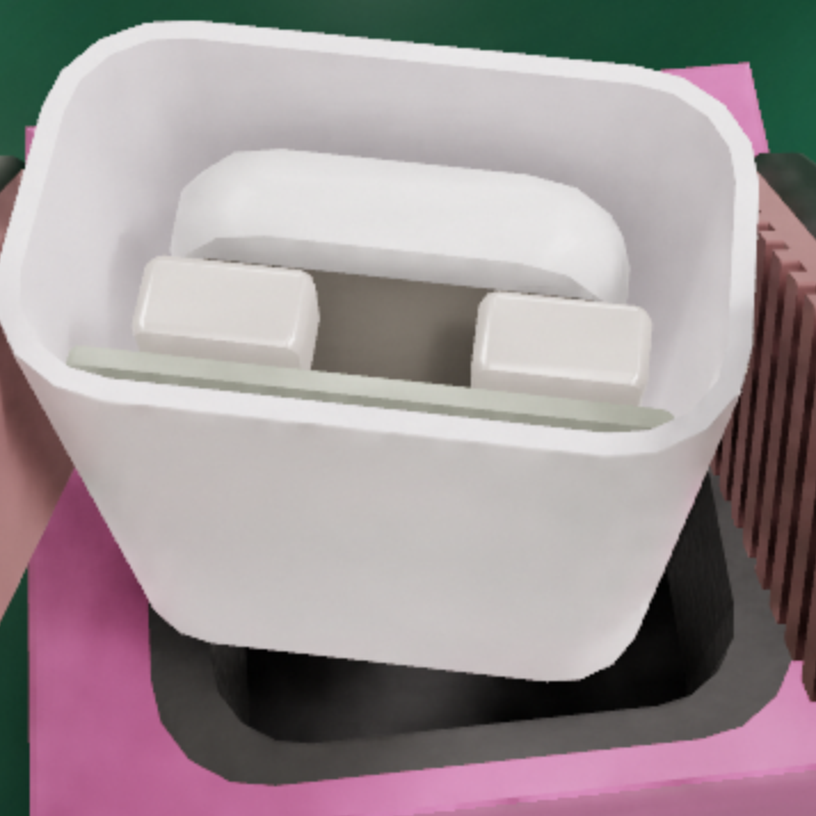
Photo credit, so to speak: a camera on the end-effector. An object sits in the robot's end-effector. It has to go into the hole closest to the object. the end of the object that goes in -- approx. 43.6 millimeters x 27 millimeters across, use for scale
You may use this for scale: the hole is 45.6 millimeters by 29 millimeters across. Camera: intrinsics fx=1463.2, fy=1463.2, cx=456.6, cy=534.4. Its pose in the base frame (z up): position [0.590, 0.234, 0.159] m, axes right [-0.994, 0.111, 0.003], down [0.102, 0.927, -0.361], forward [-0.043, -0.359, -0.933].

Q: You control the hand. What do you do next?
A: Turn the object 13 deg counterclockwise, as seen from its tail end. Shift the object 6 mm right and 3 mm towards the camera. Then push it straight in.
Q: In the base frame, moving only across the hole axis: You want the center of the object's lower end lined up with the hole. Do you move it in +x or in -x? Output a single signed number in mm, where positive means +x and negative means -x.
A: -5
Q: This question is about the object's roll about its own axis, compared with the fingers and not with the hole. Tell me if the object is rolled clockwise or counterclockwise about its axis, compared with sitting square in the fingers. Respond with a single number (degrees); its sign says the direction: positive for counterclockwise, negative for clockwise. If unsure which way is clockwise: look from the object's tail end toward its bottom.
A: -8
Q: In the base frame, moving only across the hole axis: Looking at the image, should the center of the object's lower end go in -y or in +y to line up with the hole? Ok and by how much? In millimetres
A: +y, 4 mm
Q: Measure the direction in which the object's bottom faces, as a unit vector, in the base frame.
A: [0.02, 0.03, -1.00]
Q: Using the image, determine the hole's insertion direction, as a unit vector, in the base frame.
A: [0.00, 0.00, -1.00]
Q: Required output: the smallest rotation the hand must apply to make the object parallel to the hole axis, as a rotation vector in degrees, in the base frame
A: [-2, 1, 0]
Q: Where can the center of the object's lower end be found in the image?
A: (400,526)
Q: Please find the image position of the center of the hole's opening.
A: (465,564)
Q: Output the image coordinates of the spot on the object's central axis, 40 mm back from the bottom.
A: (387,275)
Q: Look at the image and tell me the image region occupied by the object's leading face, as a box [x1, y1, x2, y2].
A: [151, 380, 645, 685]
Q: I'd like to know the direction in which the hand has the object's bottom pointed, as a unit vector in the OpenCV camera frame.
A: [-0.02, 0.39, 0.92]
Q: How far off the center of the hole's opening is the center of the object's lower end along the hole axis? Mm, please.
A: 1 mm
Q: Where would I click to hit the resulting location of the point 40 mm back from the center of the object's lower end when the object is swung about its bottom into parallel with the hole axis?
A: (379,291)
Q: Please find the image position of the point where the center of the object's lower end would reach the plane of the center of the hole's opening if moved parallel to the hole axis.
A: (401,533)
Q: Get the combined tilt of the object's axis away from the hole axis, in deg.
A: 2 deg
